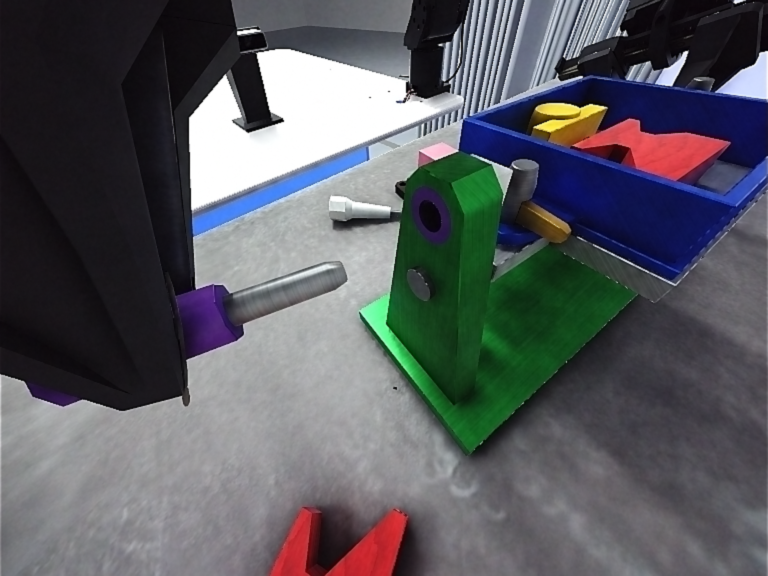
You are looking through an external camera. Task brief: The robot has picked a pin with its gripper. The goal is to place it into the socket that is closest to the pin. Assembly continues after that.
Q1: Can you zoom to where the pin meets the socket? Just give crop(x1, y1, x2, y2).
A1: crop(150, 80, 480, 410)
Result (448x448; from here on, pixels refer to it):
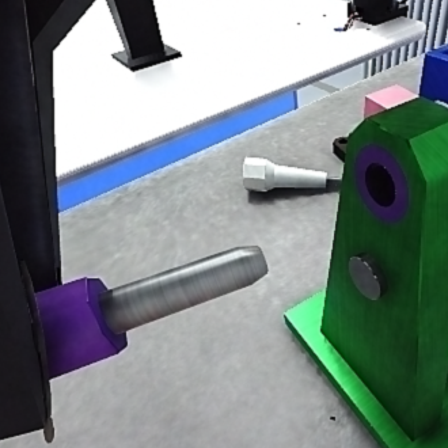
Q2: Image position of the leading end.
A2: (263, 259)
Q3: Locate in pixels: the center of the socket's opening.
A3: (380, 185)
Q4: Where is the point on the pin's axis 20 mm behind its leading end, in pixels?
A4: (161, 295)
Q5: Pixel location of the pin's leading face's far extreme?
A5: (261, 260)
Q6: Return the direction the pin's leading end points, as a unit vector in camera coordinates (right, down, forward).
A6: [0.90, -0.35, 0.25]
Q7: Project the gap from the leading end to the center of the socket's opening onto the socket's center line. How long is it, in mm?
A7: 31.1 mm
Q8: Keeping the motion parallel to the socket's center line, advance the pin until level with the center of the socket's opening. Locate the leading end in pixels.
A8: (381, 196)
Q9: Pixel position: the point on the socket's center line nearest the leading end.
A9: (259, 247)
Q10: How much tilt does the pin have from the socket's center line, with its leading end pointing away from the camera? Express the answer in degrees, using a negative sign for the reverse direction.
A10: -6
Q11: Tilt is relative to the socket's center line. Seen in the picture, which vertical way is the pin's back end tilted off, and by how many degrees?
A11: Up, 8°
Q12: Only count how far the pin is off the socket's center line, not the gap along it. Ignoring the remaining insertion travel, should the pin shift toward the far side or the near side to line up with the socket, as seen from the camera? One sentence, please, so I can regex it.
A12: It should shift toward the near side.
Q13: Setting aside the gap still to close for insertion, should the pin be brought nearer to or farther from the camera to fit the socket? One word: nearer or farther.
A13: nearer
